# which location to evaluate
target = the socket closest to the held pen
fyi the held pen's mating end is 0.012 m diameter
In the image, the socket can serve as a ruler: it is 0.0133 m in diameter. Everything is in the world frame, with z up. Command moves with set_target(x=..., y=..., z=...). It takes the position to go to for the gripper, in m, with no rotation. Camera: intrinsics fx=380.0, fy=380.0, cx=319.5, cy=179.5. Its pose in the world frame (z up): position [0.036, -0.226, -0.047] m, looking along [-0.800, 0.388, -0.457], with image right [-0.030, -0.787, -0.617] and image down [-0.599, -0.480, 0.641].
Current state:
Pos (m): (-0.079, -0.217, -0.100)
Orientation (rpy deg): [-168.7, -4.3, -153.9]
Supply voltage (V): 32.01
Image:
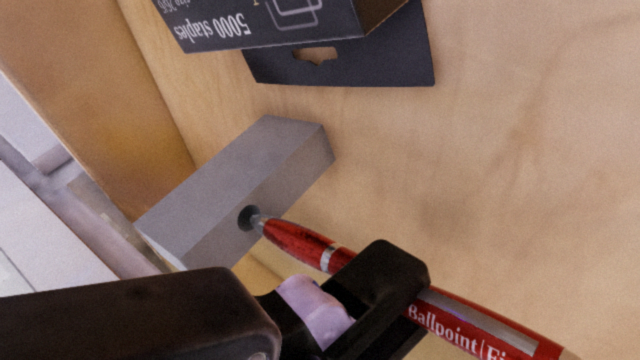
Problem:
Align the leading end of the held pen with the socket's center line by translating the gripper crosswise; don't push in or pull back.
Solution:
set_target(x=-0.079, y=-0.217, z=-0.100)

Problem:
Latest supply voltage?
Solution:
32.01 V
